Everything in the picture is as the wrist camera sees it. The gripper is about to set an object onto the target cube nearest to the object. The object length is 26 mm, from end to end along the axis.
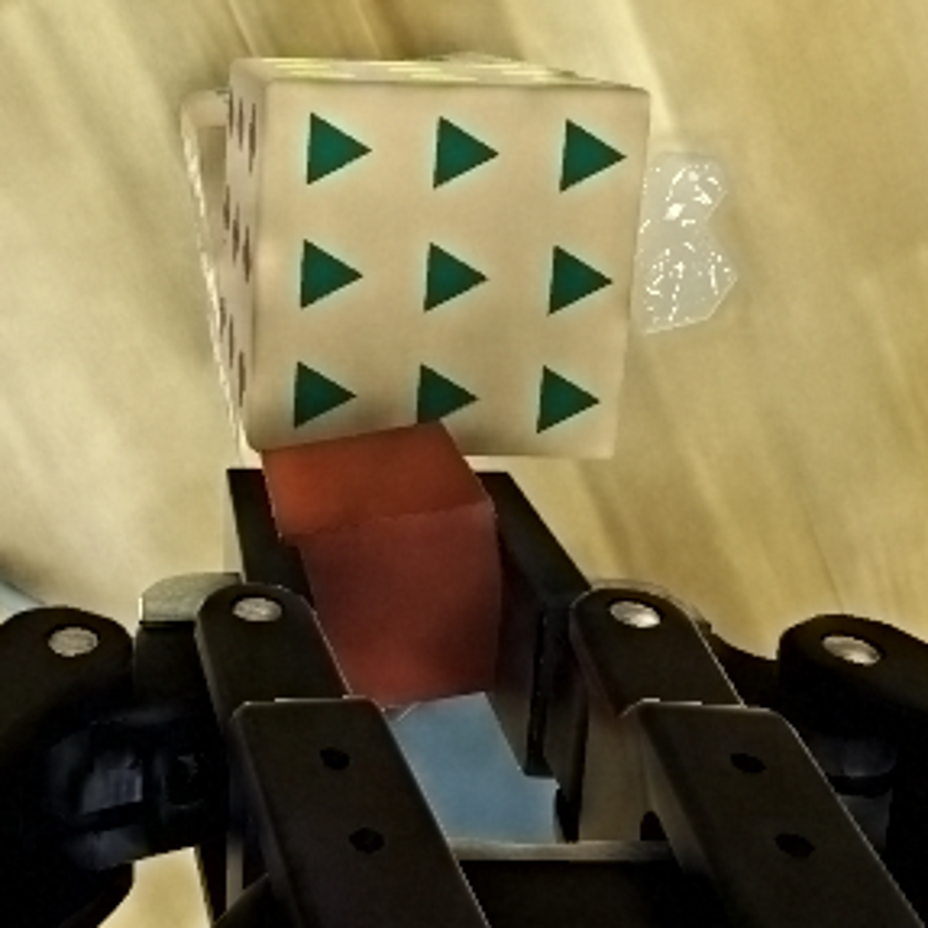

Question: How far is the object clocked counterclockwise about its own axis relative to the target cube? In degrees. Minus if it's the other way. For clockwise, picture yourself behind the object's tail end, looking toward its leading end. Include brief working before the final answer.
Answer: Across its leading end, its midline runs from [273, 531] to [453, 501]
Matched to the target cube, that would run from [272, 514] to [453, 518]
So it's rolled about 12° counterclockwise
Answer: 12
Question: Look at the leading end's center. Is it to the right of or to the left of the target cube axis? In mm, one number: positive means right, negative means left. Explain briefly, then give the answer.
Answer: Leading end at [362, 516], target cube at [447, 278]
Gap along the axis ≈ 6.8 mm
Pushed straight on, it lands at [353, 496]
Its miss has a component of 84.5 px left
Scale that way ≈ 7.02 px/mm
Offset = 84.5 / 7.02 = 12.0 mm
Answer: -12.0
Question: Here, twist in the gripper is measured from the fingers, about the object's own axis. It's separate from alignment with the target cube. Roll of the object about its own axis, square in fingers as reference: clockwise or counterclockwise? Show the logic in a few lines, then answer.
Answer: Across its leading end, its midline runs from [273, 531] to [453, 501]
Square in the fingers, that would run from [272, 515] to [453, 517]
So it's rolled about 11° counterclockwise
Answer: Counterclockwise
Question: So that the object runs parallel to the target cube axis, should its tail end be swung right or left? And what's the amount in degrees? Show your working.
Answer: Leading end at [362, 516]
20 mm back along its center line: [391, 589]
If it were straight, that would be at [394, 585]
The difference has a component of 2.6 px left
At about 8.09 px/mm, that's 2.6 / 8.09 = 0.3 mm
Its tail end leans asin(0.3 / 20) = 1° that way, so its leading end points right
Answer: Right, 1°
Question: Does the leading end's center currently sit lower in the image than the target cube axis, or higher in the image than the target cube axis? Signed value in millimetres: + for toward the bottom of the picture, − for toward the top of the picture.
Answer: 32.3
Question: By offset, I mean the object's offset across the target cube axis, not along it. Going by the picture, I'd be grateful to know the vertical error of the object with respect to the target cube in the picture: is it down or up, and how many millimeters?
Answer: Down, 32.3 mm
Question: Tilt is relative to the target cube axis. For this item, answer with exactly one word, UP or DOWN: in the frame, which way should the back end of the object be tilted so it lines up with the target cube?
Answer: UP
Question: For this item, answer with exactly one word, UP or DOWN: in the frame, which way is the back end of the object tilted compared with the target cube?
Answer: DOWN
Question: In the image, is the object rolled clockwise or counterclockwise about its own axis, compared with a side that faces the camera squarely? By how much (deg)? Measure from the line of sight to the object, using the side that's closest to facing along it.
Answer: Clockwise, 11°
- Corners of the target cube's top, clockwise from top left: [266, 81], [657, 92], [616, 461], [248, 454]
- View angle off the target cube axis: 20°
